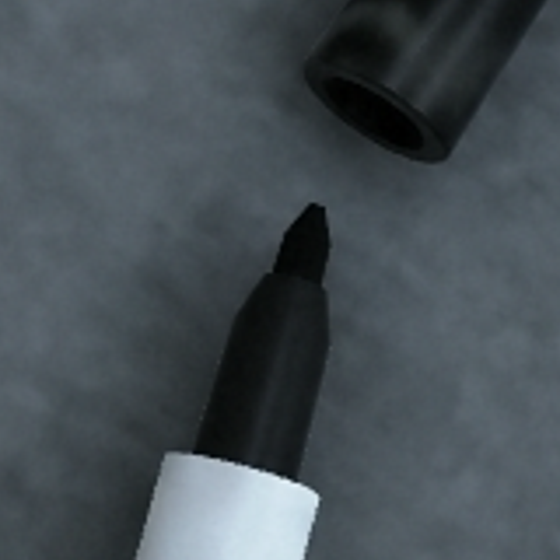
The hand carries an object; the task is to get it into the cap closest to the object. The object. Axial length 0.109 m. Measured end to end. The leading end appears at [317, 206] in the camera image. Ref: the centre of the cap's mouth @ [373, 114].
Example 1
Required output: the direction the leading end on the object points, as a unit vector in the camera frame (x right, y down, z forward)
[0.25, -0.92, 0.28]
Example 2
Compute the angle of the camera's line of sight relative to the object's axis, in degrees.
72 degrees
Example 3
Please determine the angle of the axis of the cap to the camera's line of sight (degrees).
73 degrees
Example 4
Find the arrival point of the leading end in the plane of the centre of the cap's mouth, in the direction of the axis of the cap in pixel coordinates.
[380, 111]
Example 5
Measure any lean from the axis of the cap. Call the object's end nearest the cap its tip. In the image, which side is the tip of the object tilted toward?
Left
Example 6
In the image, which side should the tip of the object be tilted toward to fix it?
Right
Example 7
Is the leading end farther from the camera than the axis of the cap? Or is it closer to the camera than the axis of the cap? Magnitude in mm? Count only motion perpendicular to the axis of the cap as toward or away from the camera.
closer, 2 mm
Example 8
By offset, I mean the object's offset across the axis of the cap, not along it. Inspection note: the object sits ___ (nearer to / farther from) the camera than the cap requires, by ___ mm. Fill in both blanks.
Nearer to, 2 mm
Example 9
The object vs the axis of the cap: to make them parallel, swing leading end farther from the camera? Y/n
no
